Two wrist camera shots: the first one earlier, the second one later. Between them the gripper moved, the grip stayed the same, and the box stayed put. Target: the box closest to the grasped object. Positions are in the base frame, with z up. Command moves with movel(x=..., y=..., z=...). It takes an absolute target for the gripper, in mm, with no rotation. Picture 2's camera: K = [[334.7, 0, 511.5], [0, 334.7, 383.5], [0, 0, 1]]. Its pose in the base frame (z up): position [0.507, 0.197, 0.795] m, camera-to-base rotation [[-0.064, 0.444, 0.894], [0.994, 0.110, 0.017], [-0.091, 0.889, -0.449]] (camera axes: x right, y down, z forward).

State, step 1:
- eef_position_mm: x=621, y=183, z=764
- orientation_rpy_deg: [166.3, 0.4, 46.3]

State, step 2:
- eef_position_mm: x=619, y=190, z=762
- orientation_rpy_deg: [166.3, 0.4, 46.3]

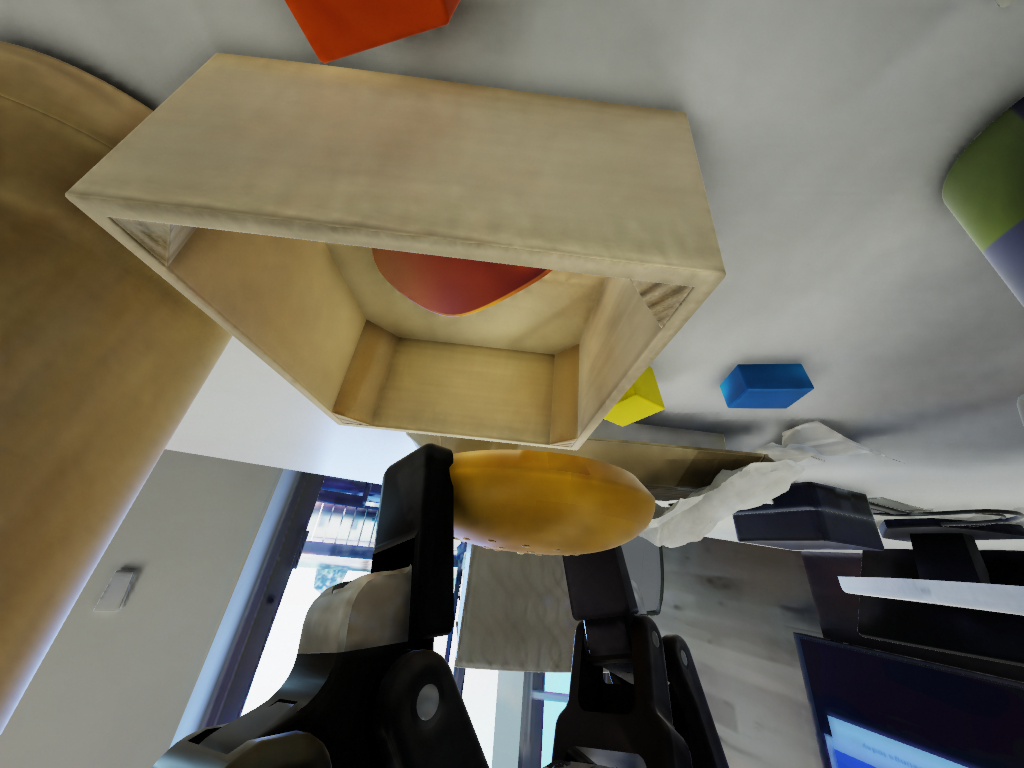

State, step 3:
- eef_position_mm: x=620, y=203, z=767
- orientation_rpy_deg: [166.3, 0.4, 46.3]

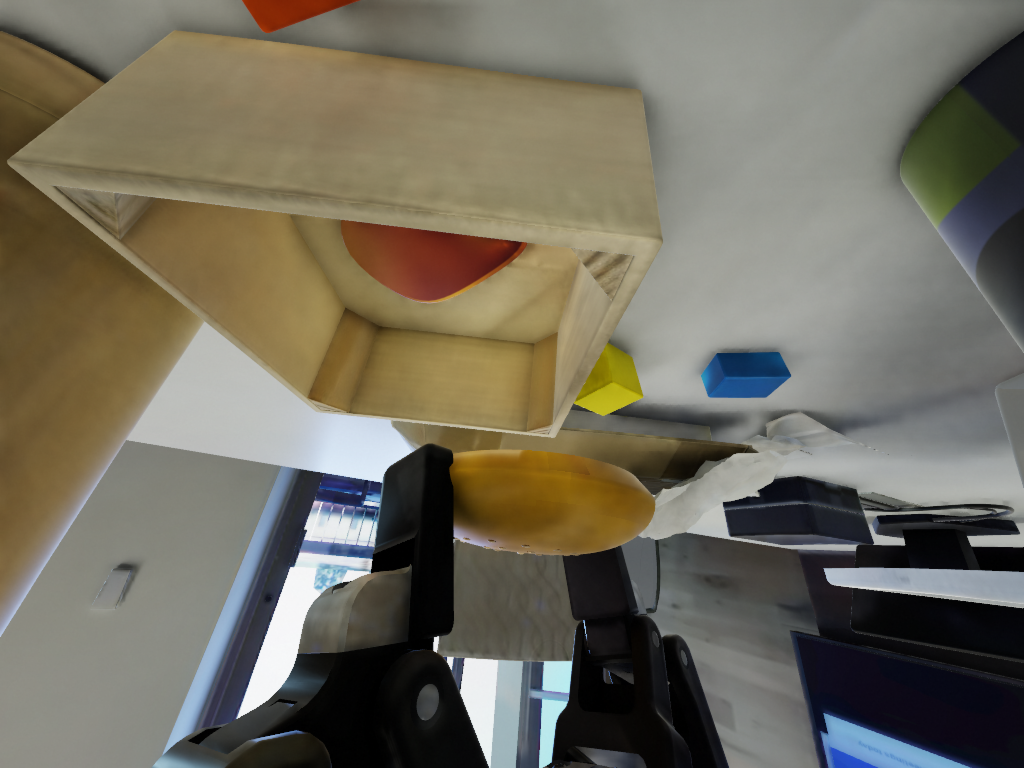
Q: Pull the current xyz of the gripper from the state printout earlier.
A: x=620, y=203, z=767

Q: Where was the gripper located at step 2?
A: x=619, y=190, z=762

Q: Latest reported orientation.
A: [166.3, 0.4, 46.3]

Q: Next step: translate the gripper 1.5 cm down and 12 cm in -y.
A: movel(x=620, y=83, z=752)
